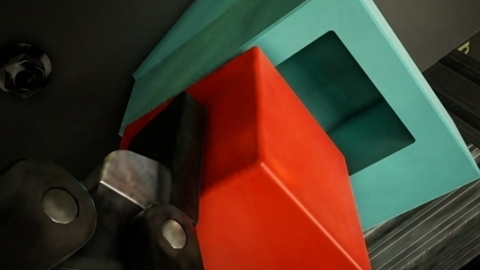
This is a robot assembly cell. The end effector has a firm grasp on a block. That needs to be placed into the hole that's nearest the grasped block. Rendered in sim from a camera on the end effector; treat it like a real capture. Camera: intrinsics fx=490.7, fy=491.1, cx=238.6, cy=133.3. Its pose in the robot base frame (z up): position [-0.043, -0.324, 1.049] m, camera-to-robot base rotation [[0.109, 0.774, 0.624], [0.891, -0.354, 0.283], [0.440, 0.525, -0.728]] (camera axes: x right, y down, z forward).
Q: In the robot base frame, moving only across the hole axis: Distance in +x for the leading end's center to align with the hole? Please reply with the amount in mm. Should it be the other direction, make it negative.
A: 2.0
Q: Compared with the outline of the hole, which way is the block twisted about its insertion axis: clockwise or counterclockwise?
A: It's twisted clockwise.
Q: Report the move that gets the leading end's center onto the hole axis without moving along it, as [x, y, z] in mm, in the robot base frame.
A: [2.0, 18.7, 9.5]
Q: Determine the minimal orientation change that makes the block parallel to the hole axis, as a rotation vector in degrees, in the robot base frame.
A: [0, 0, 0]
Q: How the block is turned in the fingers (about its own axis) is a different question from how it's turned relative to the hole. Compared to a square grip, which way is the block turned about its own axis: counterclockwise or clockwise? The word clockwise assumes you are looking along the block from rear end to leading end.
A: clockwise
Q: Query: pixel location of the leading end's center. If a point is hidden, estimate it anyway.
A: (236, 141)
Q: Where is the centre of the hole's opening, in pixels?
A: (307, 130)
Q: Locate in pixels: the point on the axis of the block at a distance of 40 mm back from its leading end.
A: (235, 254)
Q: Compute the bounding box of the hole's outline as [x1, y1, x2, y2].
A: [195, 28, 416, 207]
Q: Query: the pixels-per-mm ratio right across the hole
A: 3.4
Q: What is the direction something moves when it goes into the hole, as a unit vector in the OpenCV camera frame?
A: [0.01, -0.63, 0.78]
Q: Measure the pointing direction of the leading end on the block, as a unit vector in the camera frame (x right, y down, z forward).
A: [0.00, -0.63, 0.78]
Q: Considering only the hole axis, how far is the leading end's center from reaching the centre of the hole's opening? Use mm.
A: 5.0 mm
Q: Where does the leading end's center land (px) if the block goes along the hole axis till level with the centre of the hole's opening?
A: (237, 131)
